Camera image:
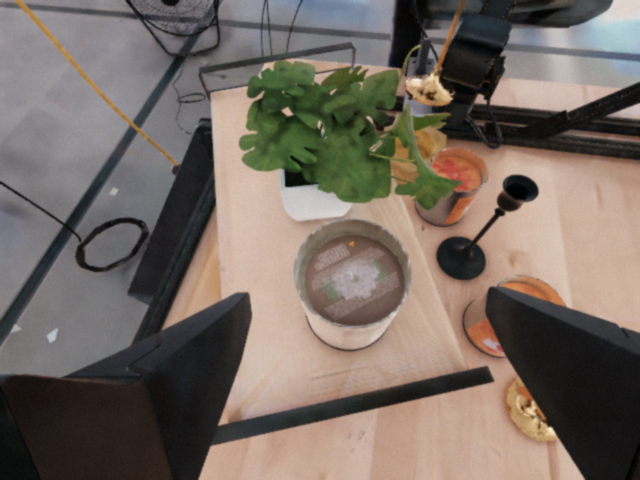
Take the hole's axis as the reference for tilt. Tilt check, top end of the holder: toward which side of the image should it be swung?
Left
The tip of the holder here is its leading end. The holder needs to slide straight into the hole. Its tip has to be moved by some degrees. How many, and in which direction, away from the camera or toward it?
9 degrees, away from the camera.
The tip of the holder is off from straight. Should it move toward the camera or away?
away
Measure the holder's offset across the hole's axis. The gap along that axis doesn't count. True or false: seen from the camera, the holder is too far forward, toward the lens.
False
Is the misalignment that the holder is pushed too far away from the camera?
Yes
